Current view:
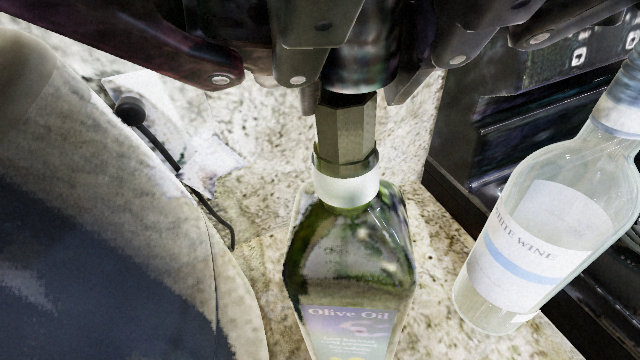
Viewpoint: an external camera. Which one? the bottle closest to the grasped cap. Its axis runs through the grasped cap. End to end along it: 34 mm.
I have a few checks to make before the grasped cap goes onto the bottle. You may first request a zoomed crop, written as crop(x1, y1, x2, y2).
crop(250, 0, 420, 170)
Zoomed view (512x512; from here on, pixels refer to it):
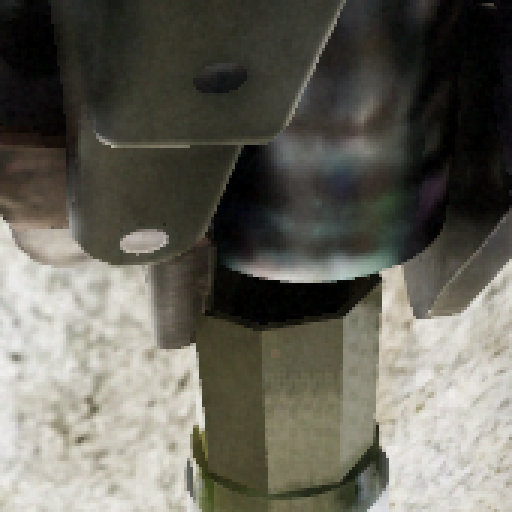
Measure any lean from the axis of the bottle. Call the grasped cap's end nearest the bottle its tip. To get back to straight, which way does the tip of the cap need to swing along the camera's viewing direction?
Toward the camera
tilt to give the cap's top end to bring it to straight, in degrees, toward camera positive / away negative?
-3°
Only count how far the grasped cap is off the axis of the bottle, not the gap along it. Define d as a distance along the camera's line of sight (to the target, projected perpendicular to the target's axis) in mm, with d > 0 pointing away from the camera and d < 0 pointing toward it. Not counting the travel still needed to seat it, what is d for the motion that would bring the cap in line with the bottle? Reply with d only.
-1.8
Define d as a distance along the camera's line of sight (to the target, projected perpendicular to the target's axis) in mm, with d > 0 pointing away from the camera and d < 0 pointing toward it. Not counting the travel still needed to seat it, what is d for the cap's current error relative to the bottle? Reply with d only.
1.8
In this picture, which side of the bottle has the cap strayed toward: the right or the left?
It has strayed toward the right.
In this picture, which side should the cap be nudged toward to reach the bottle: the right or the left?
It should be nudged toward the left.
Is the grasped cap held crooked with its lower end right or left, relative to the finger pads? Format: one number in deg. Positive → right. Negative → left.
0
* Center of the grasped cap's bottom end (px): (313, 211)
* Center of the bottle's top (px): (279, 275)
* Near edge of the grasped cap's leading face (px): (316, 282)
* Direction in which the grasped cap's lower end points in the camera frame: [0.07, 0.66, 0.74]
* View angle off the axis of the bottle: 61°
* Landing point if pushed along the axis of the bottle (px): (313, 266)
